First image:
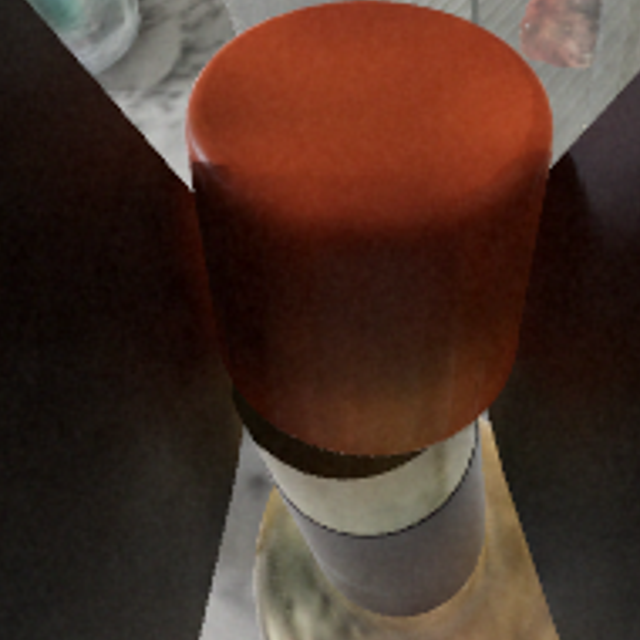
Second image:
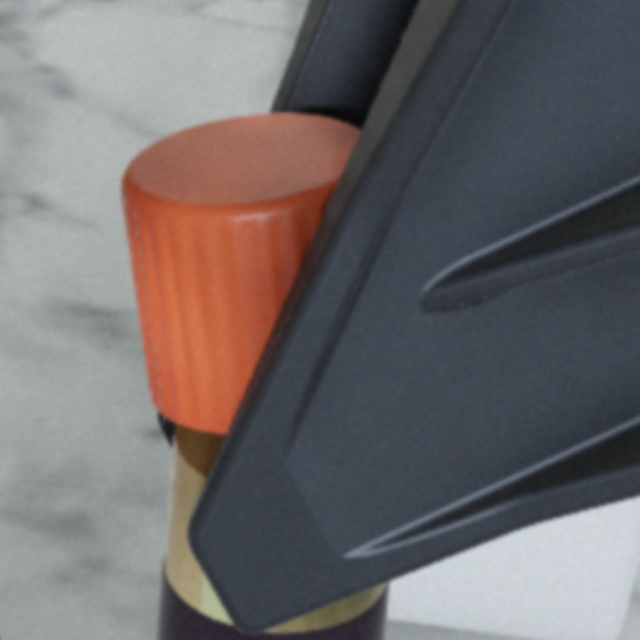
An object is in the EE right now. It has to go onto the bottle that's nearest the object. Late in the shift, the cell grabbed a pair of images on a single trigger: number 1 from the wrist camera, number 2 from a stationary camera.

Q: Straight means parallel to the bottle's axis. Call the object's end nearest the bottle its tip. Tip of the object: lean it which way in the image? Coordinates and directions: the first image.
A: Right

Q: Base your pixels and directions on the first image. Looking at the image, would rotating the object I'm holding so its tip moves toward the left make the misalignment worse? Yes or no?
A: Yes

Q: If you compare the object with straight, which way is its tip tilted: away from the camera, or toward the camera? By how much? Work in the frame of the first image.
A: Toward the camera, 8 degrees

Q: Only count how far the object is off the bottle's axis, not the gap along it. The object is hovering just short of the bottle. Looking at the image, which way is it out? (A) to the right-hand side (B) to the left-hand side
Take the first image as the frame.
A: A
